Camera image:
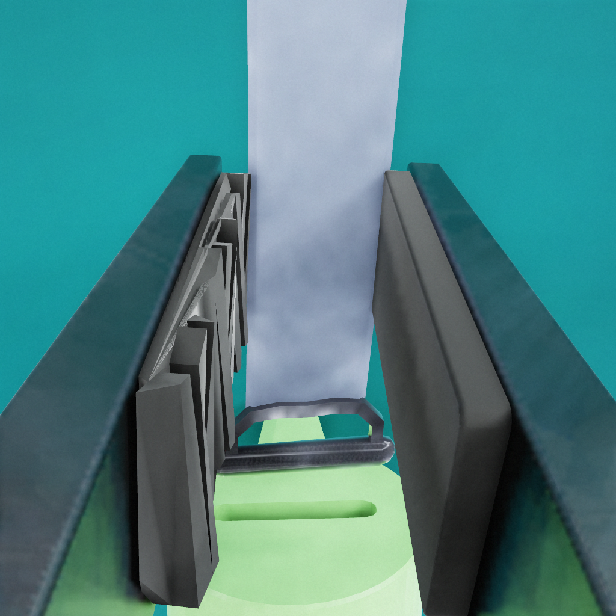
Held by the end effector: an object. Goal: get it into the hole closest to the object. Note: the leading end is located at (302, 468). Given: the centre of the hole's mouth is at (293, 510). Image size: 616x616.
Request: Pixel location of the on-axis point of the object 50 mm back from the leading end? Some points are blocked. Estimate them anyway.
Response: (298, 128)
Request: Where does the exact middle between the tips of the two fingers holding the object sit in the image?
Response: (311, 238)
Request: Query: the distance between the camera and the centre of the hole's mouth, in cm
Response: 12.1 cm
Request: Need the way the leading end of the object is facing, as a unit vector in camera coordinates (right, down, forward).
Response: [0.01, 0.88, 0.47]
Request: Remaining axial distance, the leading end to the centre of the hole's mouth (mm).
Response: 16 mm
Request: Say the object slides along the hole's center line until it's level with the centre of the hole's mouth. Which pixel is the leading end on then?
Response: (303, 557)
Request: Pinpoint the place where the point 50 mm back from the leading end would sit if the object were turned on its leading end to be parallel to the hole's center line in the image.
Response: (299, 118)
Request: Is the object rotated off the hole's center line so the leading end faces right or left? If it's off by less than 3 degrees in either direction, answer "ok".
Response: ok
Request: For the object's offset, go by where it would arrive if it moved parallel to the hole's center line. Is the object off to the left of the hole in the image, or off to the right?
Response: It's off to the right.
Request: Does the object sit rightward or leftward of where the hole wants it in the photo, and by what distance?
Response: Rightward, 2 mm
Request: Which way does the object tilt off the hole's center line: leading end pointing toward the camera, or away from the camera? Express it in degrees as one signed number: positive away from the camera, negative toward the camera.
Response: 10
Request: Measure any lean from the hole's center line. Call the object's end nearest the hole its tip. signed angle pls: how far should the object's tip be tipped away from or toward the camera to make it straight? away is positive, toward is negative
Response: -10°
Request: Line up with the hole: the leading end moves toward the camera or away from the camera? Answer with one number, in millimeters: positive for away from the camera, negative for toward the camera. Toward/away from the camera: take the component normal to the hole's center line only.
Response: 12
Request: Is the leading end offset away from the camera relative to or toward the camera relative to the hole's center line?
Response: Toward
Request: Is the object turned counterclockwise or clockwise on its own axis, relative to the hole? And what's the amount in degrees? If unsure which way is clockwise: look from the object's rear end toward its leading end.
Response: Counterclockwise, 4 degrees
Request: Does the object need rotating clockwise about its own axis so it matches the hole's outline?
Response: Yes
